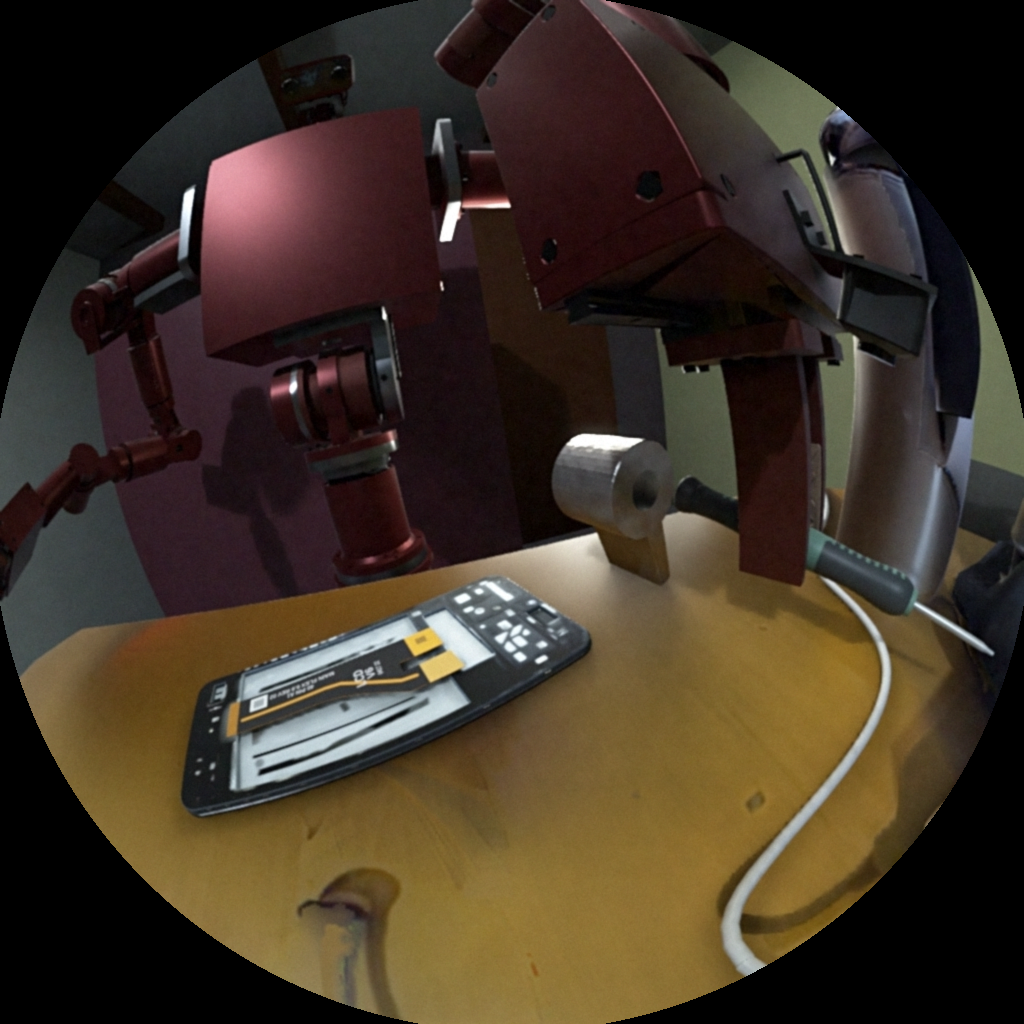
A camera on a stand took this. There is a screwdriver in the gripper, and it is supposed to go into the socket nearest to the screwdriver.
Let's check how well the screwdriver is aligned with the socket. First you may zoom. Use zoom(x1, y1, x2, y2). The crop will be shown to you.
zoom(560, 420, 730, 590)
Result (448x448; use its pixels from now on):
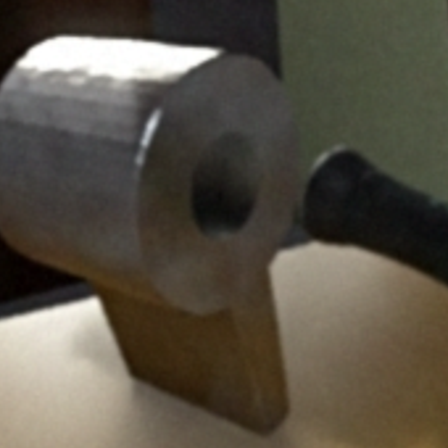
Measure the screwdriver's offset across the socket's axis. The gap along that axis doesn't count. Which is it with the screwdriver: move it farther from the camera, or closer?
Move it closer to the camera, 11 mm.
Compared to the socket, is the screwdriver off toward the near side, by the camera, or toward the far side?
Toward the far side, 11 mm.
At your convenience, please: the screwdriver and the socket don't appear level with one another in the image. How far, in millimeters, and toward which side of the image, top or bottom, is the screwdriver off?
Toward the top, 3 mm
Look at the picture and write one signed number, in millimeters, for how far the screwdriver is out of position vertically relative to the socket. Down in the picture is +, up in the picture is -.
-3 mm
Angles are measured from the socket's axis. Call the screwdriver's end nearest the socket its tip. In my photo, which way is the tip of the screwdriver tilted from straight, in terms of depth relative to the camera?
Toward the camera
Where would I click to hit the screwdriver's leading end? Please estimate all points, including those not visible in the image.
[319, 189]
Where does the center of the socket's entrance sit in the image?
[226, 186]
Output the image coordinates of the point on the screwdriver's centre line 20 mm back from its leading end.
[431, 236]
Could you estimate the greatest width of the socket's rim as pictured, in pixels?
111 px
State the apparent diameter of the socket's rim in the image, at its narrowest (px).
67 px
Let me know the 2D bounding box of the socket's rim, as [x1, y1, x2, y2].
[190, 131, 259, 241]
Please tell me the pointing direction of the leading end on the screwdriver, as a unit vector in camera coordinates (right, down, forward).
[-0.51, -0.36, 0.78]
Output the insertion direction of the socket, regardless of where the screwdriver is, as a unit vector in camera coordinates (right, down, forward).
[-0.50, -0.21, 0.84]
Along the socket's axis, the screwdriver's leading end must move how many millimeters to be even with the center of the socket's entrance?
9 mm
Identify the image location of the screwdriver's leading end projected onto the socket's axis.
[277, 198]
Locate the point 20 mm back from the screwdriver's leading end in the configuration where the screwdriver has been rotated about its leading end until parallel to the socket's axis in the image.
[434, 215]
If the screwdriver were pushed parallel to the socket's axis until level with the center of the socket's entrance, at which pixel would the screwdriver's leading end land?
[270, 178]
